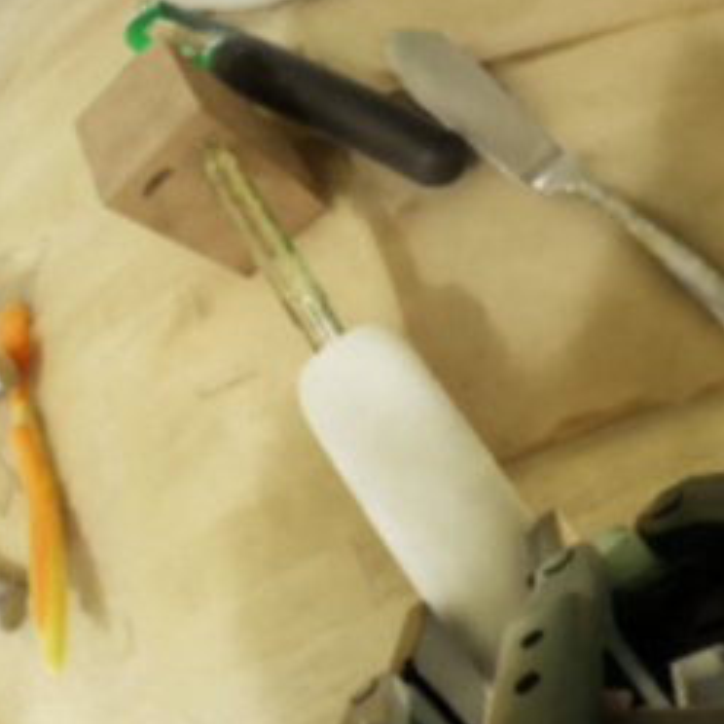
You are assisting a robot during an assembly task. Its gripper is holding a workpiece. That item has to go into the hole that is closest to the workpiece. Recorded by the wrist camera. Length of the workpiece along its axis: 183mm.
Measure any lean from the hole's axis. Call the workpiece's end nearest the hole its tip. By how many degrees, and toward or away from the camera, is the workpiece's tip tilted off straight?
11 degrees, toward the camera.
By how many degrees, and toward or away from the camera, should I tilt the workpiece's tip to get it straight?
11 degrees, away from the camera.
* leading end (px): (200, 143)
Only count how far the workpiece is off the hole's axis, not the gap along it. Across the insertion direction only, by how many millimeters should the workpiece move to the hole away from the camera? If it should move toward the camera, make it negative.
+8 mm
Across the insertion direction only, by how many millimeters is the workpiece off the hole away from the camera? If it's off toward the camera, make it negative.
-8 mm
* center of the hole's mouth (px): (155, 181)
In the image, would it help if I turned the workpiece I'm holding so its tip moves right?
Yes
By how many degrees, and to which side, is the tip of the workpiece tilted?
4° to the left
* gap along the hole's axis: 4 mm
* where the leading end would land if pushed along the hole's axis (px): (196, 136)
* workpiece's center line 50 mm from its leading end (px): (292, 283)
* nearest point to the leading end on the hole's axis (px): (159, 189)
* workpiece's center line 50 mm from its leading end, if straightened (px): (269, 271)
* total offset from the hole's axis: 17 mm
